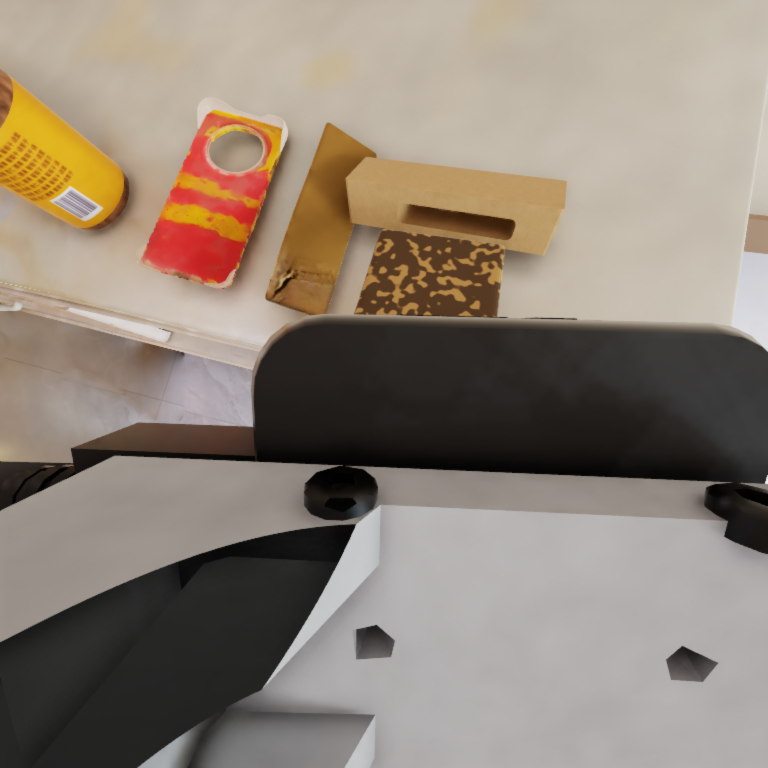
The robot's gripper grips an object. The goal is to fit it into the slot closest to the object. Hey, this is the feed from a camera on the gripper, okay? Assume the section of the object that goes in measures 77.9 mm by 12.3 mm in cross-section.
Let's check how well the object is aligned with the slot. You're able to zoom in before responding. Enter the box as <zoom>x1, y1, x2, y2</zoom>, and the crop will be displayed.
<zoom>320, 150, 550, 380</zoom>
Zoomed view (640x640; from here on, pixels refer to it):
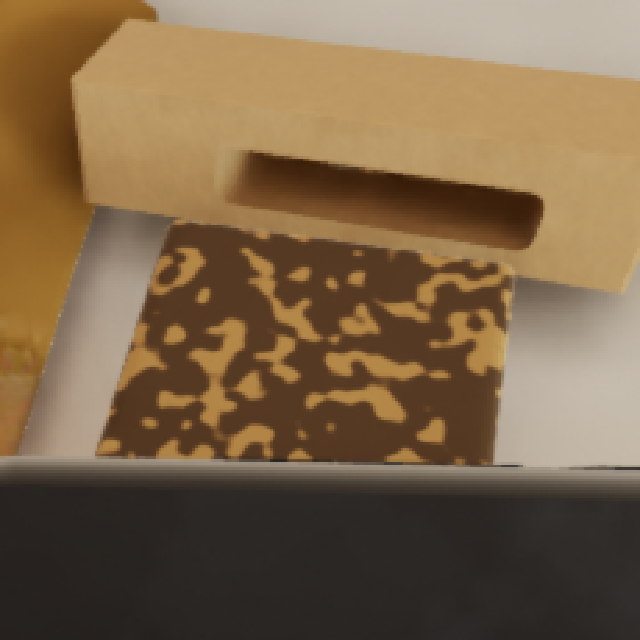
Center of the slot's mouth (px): (370, 198)
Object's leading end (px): (337, 255)
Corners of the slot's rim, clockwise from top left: (215, 145), (549, 195), (530, 253), (215, 201)
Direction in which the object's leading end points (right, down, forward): [0.23, -0.91, 0.36]
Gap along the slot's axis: 26 mm
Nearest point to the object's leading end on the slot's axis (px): (344, 257)
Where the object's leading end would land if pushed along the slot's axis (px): (364, 196)
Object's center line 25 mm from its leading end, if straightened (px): (307, 318)
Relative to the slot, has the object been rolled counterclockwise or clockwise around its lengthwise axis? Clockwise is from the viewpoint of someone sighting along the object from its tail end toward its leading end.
Clockwise
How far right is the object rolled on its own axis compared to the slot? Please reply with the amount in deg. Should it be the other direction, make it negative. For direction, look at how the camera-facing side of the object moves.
3
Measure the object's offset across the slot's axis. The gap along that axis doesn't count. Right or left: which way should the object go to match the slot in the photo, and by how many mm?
Right, 2 mm
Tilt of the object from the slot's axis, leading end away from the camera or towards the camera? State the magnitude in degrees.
10° towards
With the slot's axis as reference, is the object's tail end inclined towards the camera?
No
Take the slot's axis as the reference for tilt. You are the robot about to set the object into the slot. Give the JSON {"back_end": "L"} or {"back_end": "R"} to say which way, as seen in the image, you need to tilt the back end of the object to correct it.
{"back_end": "L"}
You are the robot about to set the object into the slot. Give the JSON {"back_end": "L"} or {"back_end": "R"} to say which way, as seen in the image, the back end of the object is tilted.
{"back_end": "R"}
